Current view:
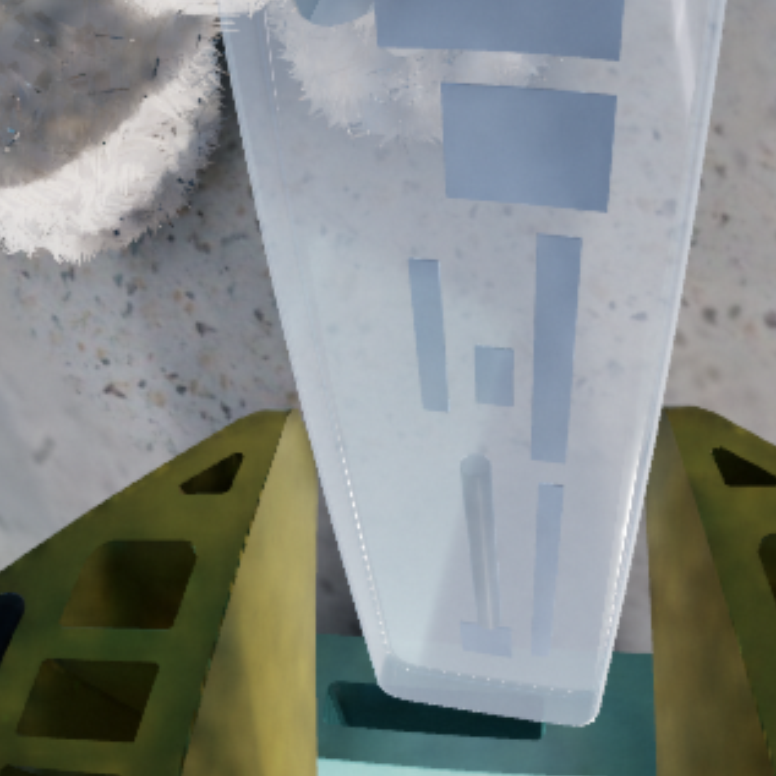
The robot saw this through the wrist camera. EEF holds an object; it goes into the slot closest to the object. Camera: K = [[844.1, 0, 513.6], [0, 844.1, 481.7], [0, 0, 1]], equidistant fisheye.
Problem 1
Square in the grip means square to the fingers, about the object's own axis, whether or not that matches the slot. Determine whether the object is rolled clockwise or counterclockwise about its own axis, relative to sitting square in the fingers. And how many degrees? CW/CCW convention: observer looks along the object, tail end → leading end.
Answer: 11° clockwise
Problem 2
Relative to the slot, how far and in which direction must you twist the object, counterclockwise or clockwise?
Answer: Twist it 6° counterclockwise.
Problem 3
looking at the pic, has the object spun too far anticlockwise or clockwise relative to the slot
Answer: clockwise
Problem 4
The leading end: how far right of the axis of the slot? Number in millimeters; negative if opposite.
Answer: 9.7
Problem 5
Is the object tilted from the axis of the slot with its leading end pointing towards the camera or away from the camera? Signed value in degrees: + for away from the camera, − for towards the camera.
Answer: 1
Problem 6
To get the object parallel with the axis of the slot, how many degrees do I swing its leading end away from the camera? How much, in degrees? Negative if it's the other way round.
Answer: -1
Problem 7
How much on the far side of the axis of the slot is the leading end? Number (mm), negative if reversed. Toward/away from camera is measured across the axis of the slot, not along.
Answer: 0.1
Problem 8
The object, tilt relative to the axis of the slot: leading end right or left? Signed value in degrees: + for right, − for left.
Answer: 1
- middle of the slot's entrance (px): (433,711)
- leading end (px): (489,698)
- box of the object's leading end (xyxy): [392, 668, 588, 728]
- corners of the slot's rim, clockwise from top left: (328,679), (547,695), (545,740), (320,723)
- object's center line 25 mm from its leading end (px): (485,625)
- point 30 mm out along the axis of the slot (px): (419,622)
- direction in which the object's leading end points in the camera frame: [0.00, 0.64, 0.77]
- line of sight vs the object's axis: 25°
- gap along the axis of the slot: 2.7 mm
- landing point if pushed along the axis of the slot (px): (489,705)
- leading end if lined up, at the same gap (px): (432,704)
